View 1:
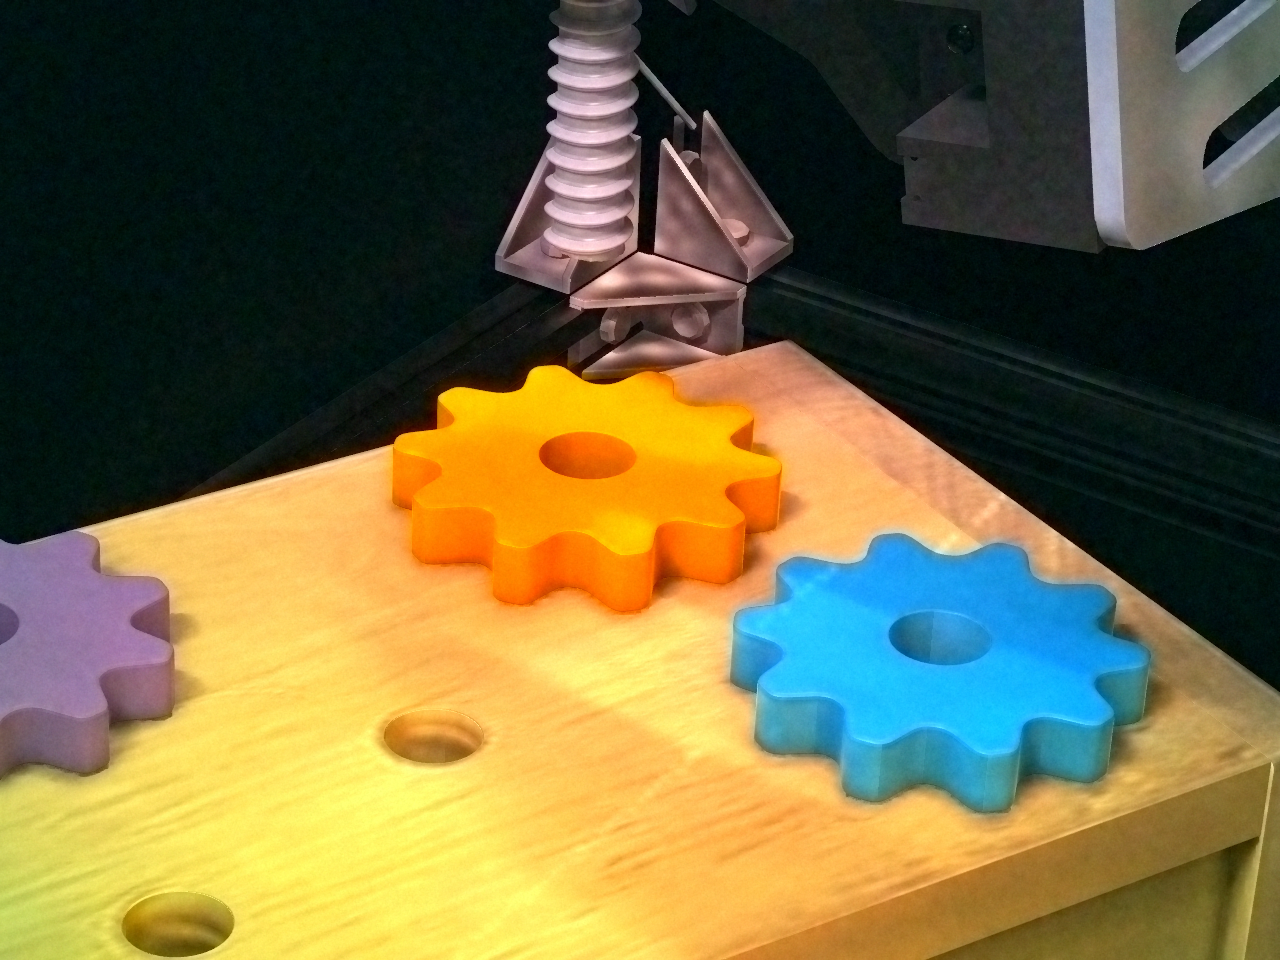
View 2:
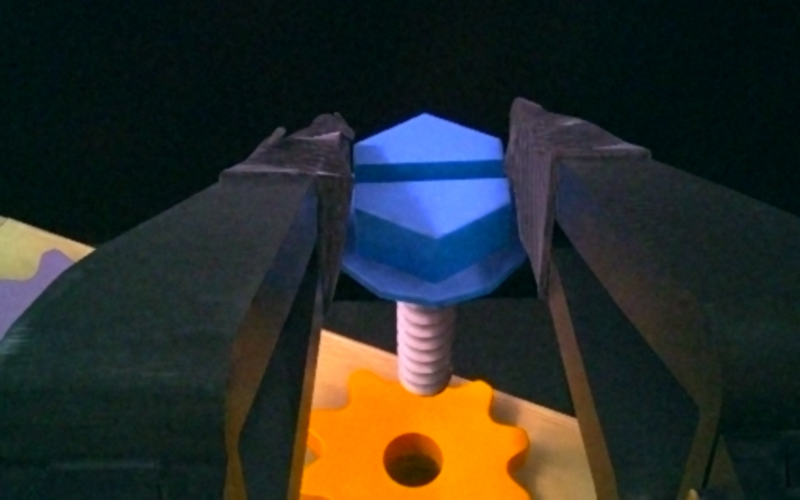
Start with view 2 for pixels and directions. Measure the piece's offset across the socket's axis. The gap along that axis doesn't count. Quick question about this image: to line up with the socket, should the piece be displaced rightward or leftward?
It should be displaced leftward.
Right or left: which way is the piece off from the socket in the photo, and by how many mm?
Right, 1.8 mm
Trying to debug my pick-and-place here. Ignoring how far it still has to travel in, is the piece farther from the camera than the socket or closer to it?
Farther
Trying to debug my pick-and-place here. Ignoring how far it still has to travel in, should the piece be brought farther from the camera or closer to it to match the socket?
Closer
